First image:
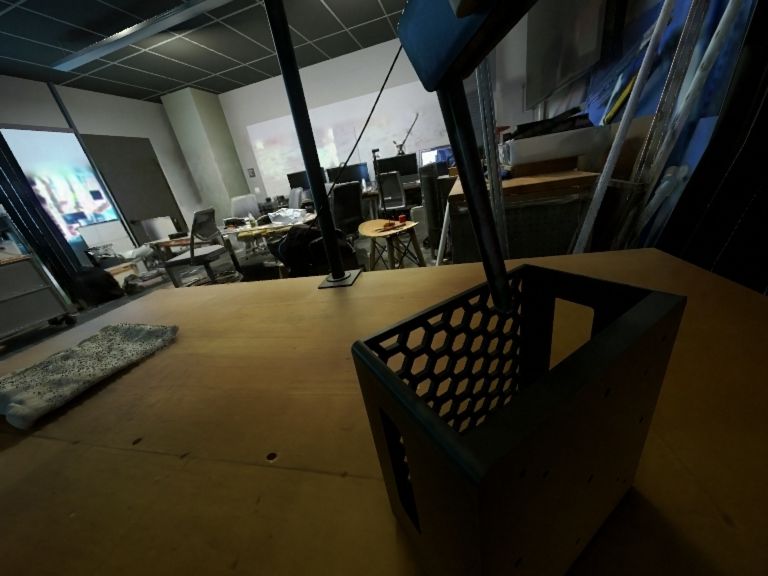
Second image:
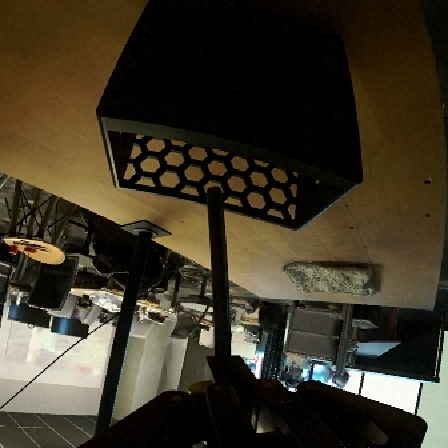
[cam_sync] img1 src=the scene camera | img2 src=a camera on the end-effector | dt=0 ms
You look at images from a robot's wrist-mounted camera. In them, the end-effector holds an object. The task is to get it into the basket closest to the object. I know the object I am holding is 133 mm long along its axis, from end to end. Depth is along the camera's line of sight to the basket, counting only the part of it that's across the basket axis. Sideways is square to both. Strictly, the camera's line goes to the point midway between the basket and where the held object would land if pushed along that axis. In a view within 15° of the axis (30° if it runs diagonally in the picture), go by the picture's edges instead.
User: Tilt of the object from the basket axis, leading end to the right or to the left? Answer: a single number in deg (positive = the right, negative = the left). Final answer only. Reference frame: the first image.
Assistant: 10
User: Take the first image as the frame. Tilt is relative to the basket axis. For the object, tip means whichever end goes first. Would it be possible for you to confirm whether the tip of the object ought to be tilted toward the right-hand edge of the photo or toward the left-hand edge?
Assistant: It ought to be tilted toward the left-hand edge.
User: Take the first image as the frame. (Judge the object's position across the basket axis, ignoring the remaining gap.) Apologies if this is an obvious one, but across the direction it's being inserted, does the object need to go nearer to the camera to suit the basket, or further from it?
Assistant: nearer
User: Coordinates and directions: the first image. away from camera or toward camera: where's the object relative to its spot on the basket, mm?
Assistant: away from camera, 4.1 mm
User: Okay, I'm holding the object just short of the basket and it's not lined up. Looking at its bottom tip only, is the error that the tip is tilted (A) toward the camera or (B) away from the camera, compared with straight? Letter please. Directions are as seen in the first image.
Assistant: B
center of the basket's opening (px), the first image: [507, 316]
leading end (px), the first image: [504, 308]
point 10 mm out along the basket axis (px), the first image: [507, 297]
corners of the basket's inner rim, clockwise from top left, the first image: [362, 342], [527, 265], [654, 291], [462, 438]
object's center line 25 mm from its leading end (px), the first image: [493, 263]
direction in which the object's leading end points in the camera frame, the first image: [0.38, 0.81, 0.44]
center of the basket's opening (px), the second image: [219, 183]
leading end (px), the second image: [213, 188]
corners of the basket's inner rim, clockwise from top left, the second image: [106, 129], [344, 190], [296, 228], [118, 187]
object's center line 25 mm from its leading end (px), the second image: [217, 228]
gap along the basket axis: 2.4 mm
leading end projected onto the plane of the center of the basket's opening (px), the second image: [214, 184]
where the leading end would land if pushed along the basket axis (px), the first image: [504, 312]
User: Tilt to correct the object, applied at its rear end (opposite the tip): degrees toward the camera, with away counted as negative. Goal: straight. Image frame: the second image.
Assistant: 4°
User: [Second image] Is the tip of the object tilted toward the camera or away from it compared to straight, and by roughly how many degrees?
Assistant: Toward the camera, 4°
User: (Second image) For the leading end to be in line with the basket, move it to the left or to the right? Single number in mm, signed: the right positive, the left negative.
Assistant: 2.8
